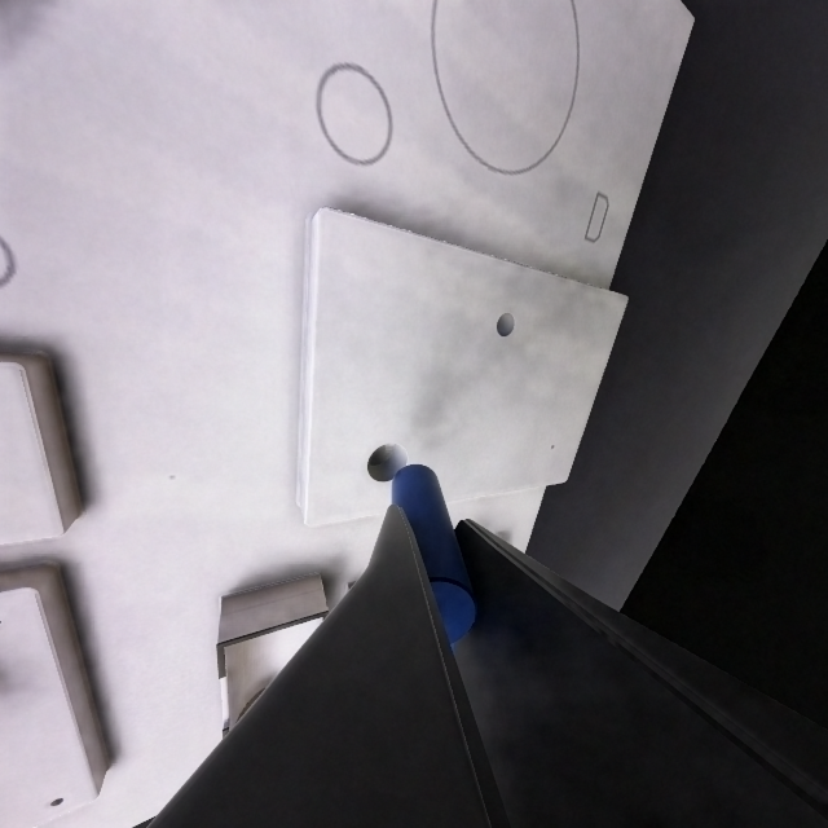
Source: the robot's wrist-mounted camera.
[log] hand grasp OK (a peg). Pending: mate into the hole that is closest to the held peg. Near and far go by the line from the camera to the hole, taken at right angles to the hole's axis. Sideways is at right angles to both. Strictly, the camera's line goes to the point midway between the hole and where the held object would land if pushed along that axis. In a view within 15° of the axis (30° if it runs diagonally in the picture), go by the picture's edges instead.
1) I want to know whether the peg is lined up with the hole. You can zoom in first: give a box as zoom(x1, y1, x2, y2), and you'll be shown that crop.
zoom(350, 380, 590, 620)
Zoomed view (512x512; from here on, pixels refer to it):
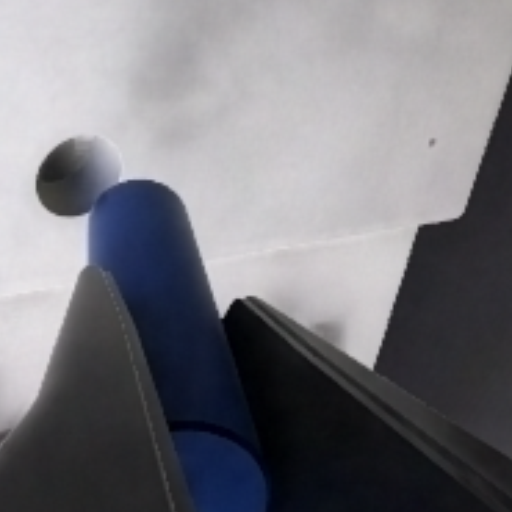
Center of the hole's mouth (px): [80, 176]
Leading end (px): [138, 224]
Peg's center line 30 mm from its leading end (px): [157, 352]
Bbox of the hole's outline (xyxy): [36, 135, 121, 216]
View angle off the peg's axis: 28°
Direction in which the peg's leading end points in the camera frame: [-0.07, -0.25, 0.97]
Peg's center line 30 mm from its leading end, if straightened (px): [250, 360]
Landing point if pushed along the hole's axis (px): [84, 160]
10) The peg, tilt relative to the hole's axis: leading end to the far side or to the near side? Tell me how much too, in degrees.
Far side, 18°
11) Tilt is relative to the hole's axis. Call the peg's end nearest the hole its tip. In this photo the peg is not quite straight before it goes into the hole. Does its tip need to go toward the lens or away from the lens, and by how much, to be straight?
Toward the lens, 18°
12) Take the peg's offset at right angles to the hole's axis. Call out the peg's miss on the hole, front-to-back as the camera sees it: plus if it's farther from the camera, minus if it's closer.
-2.3 mm
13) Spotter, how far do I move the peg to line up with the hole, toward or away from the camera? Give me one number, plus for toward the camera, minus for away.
-2.3 mm
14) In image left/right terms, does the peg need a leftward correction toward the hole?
Yes
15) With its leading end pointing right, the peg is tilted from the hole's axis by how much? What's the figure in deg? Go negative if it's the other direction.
+15
